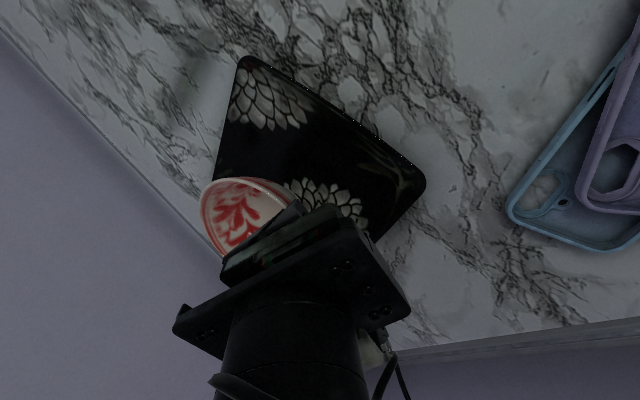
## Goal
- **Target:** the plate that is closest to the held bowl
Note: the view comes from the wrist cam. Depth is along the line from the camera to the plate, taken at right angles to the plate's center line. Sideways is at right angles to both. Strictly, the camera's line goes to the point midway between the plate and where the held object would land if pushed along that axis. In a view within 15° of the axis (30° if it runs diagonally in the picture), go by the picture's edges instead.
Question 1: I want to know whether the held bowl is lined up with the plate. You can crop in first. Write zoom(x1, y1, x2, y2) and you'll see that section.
zoom(180, 0, 560, 380)
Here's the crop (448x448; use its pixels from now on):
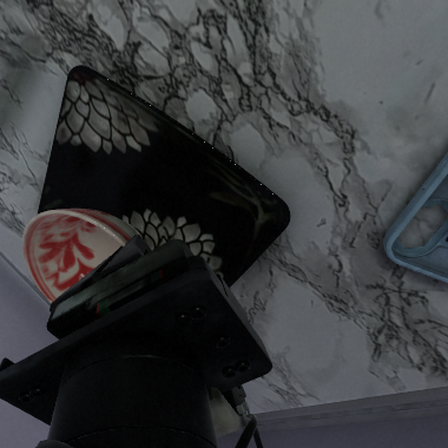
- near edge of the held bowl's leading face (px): (136, 228)
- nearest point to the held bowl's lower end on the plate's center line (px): (130, 230)
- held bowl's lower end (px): (121, 242)
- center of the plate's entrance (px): (132, 228)
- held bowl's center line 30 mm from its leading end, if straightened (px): (102, 259)
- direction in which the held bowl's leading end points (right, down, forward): [0.39, -0.50, 0.78]
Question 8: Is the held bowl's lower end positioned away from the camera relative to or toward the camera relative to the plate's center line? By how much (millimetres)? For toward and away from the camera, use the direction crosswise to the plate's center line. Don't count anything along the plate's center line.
away, 17.8 mm
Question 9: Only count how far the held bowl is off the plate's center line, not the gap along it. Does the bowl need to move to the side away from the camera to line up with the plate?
No
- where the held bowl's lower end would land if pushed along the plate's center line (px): (123, 240)
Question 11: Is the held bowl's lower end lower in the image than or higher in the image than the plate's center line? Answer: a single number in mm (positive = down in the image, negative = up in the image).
+2.4
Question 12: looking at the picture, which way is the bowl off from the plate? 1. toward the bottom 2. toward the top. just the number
1
